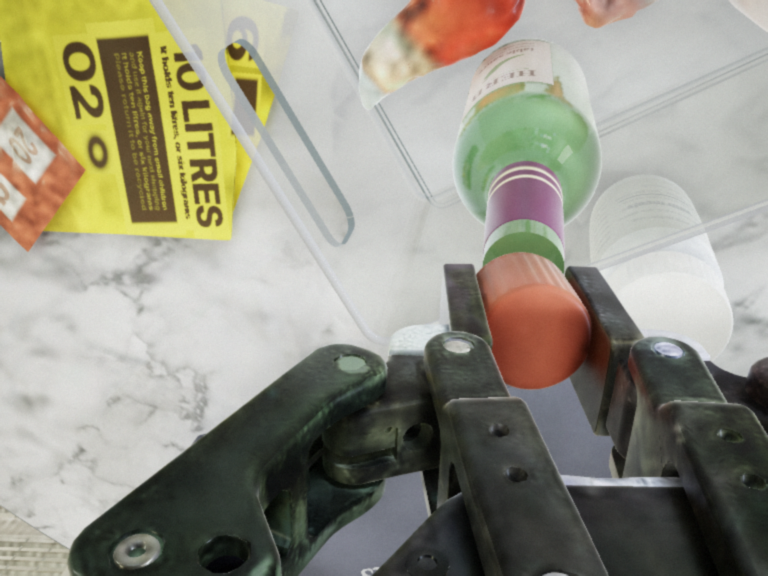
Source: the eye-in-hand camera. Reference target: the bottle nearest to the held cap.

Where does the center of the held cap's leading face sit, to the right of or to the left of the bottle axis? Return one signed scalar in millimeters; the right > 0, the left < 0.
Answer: -1.0
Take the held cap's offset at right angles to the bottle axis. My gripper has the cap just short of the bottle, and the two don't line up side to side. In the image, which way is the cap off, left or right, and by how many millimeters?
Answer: Left, 1.0 mm
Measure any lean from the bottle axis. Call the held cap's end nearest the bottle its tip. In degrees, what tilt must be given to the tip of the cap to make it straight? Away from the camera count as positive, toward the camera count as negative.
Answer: -9°
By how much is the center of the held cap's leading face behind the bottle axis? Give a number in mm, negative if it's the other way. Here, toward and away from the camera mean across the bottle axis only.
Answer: -1.8
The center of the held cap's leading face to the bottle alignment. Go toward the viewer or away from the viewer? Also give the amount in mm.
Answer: 1.8 mm away
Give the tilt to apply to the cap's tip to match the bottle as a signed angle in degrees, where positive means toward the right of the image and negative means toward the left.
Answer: +10°
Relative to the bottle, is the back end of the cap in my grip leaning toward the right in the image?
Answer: Yes
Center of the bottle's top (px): x=522, y=268
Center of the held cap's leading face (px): x=517, y=301
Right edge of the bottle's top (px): x=564, y=269
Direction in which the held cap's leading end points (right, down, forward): [0.01, -0.35, 0.94]
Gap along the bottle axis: 19.5 mm
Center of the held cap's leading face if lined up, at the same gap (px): x=521, y=308
